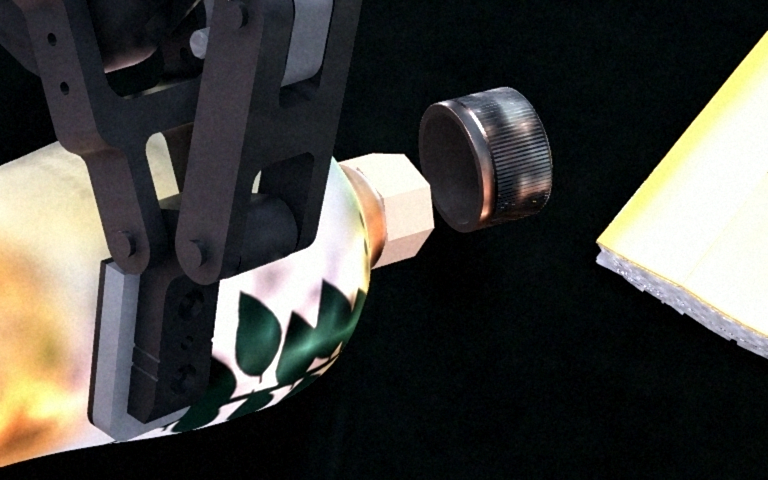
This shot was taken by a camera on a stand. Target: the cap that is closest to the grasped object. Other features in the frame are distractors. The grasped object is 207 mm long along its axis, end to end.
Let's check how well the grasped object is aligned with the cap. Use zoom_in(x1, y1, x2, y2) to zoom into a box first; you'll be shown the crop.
zoom_in(240, 40, 580, 380)
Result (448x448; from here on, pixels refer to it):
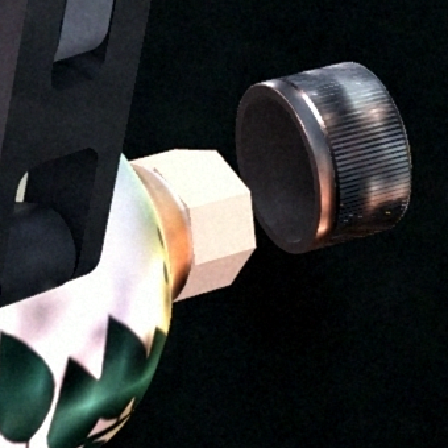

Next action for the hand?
Swing the grasped object's back end 21° away from the viewer, pivoting on its leading end. Move the grasped object 4.6 mm toward the top of the picture and 6.3 mm away from the viewer. Then slide it straight in.
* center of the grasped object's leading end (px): (203, 216)
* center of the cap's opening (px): (278, 169)
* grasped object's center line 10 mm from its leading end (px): (163, 228)
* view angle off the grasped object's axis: 45°
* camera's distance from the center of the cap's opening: 64.8 cm
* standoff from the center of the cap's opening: 19.1 mm
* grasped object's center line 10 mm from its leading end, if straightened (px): (151, 230)
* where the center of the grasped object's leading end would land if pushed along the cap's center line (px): (299, 190)
